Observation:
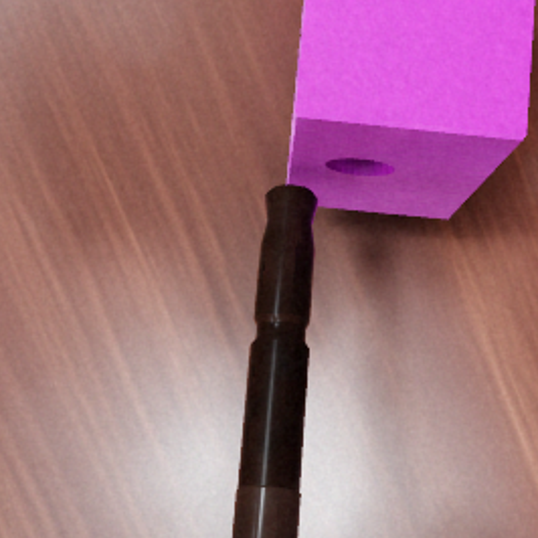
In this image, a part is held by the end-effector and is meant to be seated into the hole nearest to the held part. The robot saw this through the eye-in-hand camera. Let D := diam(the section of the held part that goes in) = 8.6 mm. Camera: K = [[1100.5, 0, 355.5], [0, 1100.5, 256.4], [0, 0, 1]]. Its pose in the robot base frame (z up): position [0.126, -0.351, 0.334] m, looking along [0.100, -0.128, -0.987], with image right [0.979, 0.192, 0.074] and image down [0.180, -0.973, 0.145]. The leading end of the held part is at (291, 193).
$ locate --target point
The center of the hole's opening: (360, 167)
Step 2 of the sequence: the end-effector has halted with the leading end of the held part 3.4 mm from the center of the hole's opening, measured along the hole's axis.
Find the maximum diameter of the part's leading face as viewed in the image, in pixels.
54
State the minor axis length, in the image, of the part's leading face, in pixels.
21
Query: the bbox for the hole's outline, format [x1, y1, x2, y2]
[325, 158, 395, 175]
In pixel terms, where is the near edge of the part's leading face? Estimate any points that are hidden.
(291, 182)
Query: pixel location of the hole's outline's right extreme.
(395, 170)
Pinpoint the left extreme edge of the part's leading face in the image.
(264, 191)
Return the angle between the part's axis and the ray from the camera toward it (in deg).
67.4
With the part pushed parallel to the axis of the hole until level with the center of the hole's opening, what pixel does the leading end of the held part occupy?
(293, 171)
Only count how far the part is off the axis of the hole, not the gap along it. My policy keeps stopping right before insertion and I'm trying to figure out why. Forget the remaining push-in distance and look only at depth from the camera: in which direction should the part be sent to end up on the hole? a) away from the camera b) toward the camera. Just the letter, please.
b
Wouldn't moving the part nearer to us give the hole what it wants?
Yes
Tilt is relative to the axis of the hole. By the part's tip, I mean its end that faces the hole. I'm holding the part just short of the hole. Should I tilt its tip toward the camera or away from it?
Toward the camera.
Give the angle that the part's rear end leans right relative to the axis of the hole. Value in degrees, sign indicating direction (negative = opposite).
1.2
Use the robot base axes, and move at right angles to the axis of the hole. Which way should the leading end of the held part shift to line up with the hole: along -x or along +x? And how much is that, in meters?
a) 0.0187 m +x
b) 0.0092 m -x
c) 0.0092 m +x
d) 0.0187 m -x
c
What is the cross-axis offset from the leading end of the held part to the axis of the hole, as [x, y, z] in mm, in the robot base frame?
[9.2, 2.8, 6.7]
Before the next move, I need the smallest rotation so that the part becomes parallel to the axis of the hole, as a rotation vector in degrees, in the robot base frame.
[11, 1, -1]
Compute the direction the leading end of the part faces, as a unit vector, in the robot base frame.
[-0.09, 0.88, -0.46]
